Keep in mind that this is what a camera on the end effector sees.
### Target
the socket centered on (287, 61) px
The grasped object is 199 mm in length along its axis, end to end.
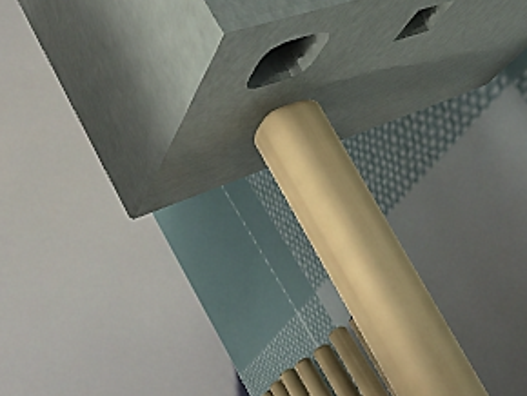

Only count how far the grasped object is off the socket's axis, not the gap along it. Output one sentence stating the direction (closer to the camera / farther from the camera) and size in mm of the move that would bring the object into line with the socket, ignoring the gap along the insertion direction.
Move it 8 mm closer to the camera.
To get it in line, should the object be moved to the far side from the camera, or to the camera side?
To the camera side, 8 mm.
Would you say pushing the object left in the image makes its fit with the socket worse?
Yes
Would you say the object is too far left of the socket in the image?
Yes
